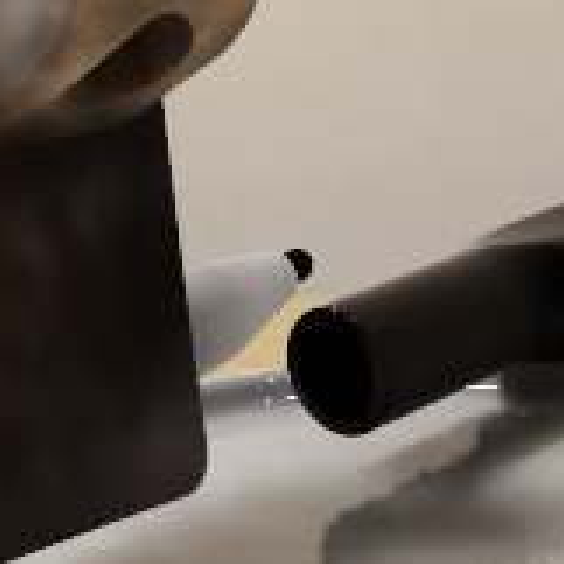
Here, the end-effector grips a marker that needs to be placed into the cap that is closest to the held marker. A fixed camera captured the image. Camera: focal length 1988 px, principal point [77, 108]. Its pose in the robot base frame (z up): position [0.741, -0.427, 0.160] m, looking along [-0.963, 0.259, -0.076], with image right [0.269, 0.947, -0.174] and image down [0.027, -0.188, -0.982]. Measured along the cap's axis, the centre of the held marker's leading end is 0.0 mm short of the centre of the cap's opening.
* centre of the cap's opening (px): [334, 373]
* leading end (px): [312, 256]
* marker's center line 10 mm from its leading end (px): [226, 303]
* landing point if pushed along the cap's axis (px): [312, 256]
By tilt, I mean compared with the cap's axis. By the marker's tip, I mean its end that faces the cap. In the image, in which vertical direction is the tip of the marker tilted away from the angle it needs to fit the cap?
Up
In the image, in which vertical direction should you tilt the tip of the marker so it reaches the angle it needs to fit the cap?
Down
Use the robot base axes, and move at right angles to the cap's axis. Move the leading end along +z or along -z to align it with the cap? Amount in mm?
8.7 mm -z
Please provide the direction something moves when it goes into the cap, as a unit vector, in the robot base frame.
[-0.42, 0.91, 0.01]
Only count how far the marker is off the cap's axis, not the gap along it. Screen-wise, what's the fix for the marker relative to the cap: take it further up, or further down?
Take it further down on the screen.
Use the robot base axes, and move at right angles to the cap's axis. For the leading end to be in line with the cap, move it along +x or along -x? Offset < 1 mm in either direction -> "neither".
neither
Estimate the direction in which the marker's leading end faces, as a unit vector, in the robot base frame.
[-0.48, 0.87, 0.10]
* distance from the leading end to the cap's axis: 8.7 mm
